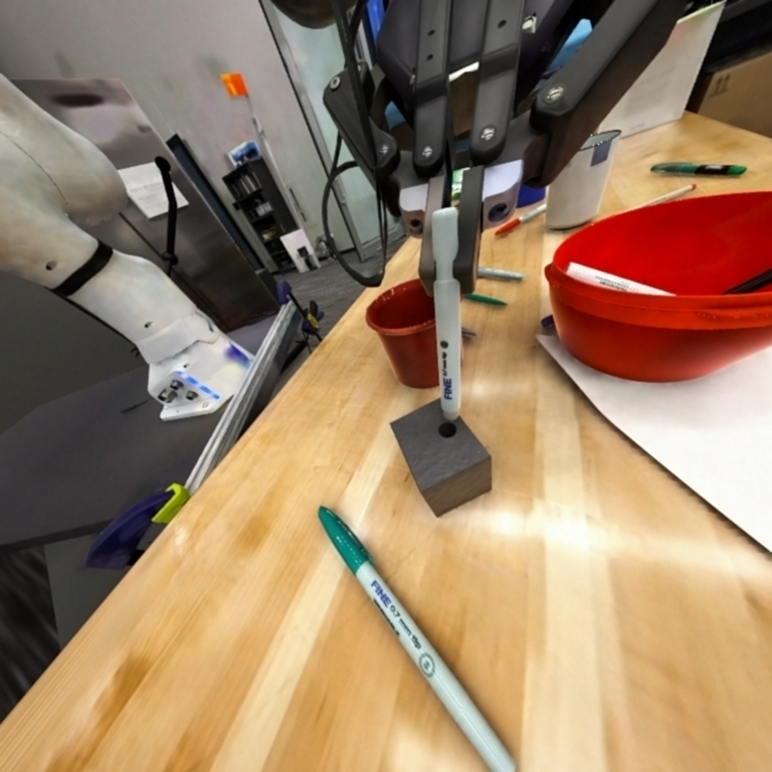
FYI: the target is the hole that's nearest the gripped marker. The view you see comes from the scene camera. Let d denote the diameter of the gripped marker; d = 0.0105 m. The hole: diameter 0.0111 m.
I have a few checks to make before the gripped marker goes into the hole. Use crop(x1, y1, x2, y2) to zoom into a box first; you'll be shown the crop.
crop(400, 360, 510, 470)
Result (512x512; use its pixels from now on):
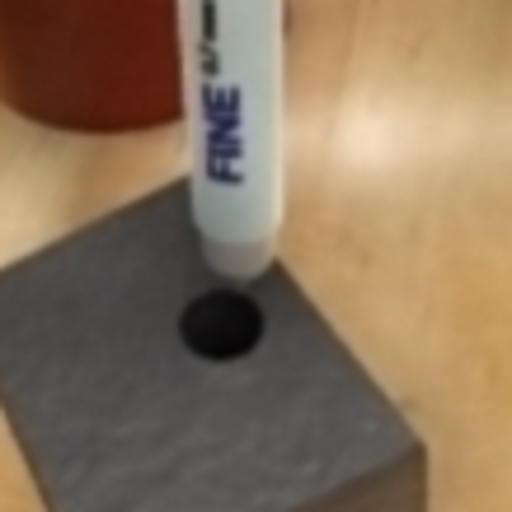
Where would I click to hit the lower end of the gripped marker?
(240, 290)
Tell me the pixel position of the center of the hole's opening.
(221, 324)
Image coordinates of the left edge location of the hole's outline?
(179, 332)
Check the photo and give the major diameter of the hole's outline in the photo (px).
86 px
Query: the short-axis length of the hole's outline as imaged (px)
72 px
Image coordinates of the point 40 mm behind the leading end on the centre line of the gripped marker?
(231, 53)
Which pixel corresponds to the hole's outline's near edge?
(230, 361)
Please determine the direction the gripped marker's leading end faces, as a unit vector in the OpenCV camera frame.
[0.20, 0.75, 0.63]
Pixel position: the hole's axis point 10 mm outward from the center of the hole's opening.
(210, 283)
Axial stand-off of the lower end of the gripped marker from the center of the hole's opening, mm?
1.4 mm
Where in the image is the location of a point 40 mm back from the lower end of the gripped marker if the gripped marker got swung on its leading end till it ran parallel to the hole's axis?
(193, 87)
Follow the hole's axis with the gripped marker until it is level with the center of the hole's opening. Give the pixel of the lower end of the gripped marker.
(241, 295)
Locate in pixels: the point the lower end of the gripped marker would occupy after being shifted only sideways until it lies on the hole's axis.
(219, 318)
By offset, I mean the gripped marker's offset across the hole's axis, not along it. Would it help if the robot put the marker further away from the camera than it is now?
No
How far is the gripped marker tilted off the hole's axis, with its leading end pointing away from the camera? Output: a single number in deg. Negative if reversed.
-6
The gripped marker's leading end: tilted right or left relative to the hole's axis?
Left
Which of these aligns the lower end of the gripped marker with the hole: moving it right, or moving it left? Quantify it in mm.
Left, 3.4 mm
